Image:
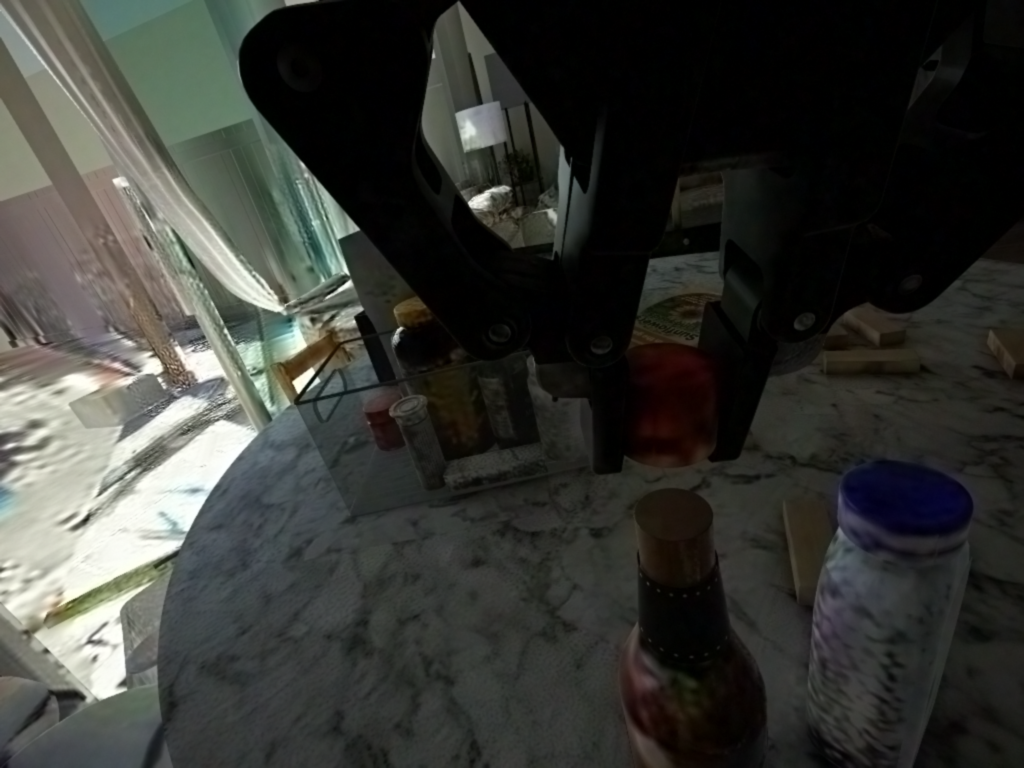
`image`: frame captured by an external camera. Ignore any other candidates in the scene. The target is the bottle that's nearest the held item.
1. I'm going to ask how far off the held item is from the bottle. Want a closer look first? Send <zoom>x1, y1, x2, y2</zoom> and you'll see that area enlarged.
<zoom>490, 300, 810, 620</zoom>
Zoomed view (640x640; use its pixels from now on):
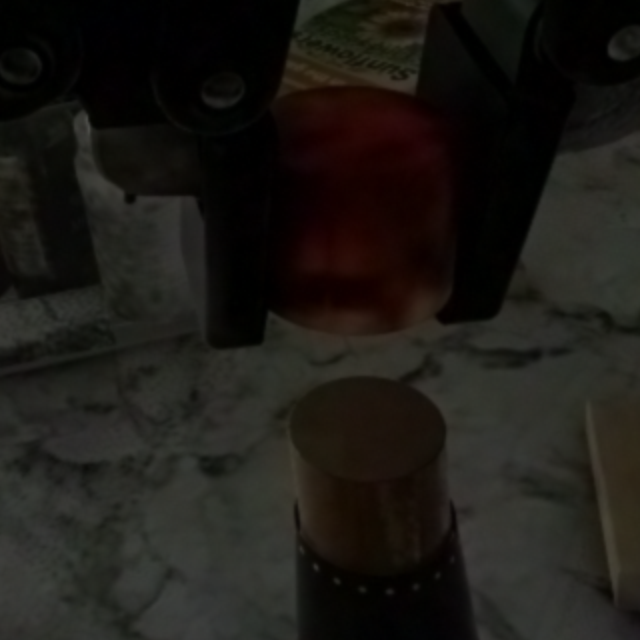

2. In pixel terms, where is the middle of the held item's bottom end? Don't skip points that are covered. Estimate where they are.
(345, 272)

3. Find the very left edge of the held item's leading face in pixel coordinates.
(242, 269)

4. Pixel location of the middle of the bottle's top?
(364, 425)

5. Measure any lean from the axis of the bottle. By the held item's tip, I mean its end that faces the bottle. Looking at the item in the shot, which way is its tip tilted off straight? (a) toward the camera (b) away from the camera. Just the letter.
b

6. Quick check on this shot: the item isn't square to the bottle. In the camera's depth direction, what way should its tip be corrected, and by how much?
Toward the camera, 2°

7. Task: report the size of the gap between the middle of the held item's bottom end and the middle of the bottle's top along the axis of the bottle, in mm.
26.0

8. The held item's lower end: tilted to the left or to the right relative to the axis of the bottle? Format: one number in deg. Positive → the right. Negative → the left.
-6

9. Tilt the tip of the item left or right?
Right

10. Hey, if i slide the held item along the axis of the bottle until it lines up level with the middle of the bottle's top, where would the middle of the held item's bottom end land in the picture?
(360, 425)

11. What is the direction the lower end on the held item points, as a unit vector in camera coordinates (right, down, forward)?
[0.12, 0.87, 0.49]

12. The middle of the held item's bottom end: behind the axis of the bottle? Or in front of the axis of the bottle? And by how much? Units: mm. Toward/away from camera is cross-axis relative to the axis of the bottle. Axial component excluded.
0.2 mm in front

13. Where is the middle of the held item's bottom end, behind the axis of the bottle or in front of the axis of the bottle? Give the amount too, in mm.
0.2 mm in front

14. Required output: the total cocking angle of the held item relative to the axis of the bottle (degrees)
6
